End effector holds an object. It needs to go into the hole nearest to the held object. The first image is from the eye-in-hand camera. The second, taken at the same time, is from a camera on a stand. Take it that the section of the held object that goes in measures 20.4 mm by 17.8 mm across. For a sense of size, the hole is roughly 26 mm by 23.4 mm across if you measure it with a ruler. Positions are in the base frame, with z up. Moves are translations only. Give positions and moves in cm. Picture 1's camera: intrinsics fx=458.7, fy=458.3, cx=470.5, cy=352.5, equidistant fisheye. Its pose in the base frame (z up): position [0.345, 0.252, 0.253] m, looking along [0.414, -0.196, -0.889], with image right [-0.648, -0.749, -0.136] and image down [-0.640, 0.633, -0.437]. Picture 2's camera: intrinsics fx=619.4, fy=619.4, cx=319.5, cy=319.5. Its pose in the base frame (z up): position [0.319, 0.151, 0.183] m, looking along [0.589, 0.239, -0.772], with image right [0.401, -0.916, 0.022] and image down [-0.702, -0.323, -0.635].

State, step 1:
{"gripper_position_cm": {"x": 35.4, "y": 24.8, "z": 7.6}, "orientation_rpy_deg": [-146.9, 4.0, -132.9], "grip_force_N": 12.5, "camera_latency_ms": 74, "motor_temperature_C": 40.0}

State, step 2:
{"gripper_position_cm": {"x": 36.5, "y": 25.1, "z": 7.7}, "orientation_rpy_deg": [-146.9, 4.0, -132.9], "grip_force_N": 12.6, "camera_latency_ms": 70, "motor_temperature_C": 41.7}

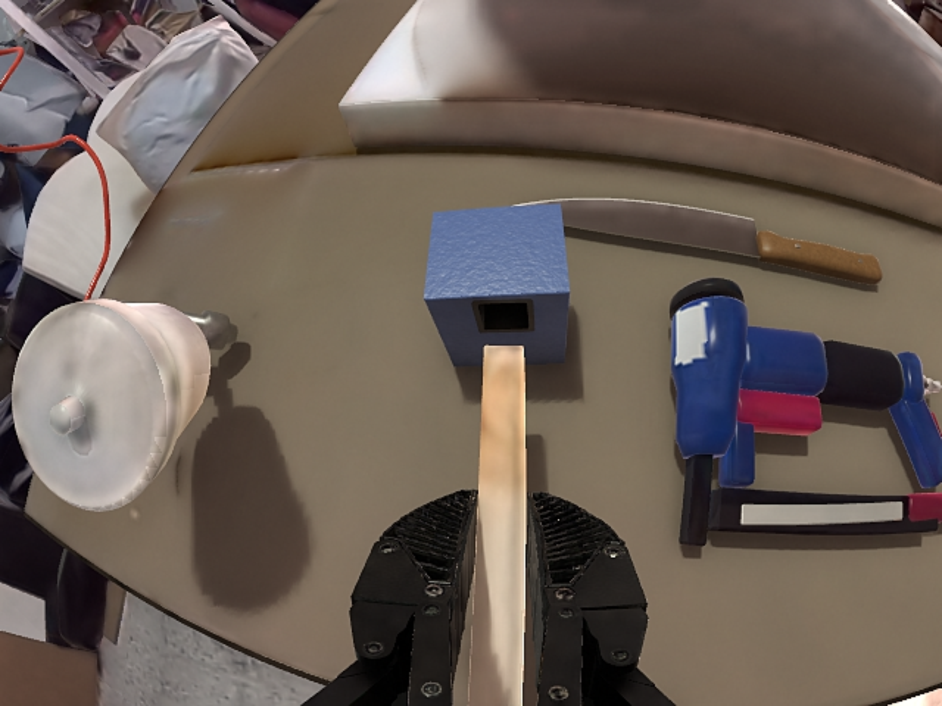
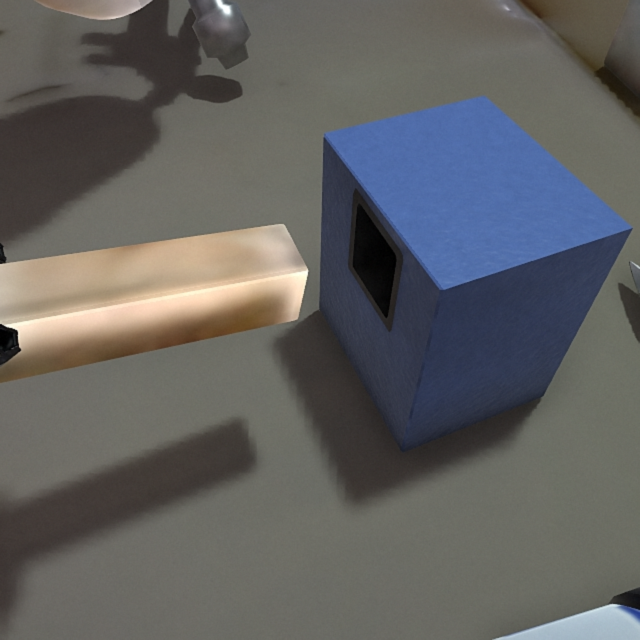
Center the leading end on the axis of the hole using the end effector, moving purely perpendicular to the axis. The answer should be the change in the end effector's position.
{"x": 0.0, "y": 0.0, "z": -0.6}
